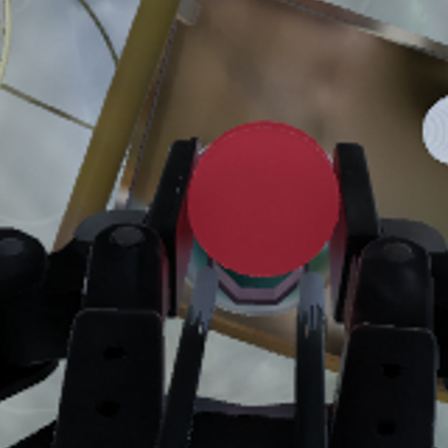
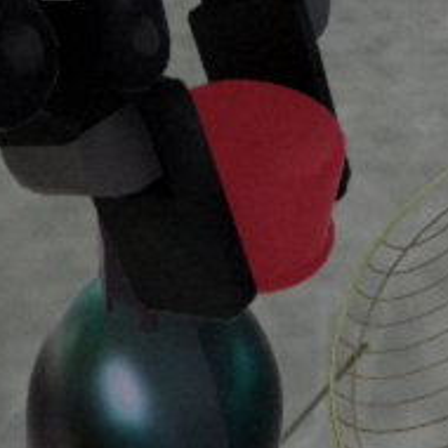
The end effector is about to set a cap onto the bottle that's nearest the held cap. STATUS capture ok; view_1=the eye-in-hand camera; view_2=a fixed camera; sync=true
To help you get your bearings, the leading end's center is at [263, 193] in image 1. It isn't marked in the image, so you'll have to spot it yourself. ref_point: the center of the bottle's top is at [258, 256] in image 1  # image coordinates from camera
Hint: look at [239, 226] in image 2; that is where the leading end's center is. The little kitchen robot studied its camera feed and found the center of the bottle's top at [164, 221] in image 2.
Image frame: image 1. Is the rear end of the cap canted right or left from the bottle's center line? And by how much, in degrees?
0.6 degrees right

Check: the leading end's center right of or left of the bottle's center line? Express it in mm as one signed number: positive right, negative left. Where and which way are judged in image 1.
1

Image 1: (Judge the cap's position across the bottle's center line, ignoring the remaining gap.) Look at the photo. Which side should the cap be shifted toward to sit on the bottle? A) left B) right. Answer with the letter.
A

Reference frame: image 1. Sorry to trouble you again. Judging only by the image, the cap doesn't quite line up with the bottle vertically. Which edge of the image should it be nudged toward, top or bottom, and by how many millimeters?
Bottom, 16 mm

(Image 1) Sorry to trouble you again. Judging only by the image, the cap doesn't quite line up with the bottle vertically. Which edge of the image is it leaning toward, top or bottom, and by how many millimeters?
Top, 16 mm
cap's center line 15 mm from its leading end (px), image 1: [263, 200]
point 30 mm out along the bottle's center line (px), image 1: [255, 286]
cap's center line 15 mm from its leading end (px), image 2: [249, 157]
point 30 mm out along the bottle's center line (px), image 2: [170, 81]
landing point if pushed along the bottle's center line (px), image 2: [235, 258]
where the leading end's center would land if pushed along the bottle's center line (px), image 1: [264, 190]

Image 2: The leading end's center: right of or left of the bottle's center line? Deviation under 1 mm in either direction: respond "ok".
right

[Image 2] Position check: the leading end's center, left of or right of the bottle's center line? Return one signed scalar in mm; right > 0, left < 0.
14
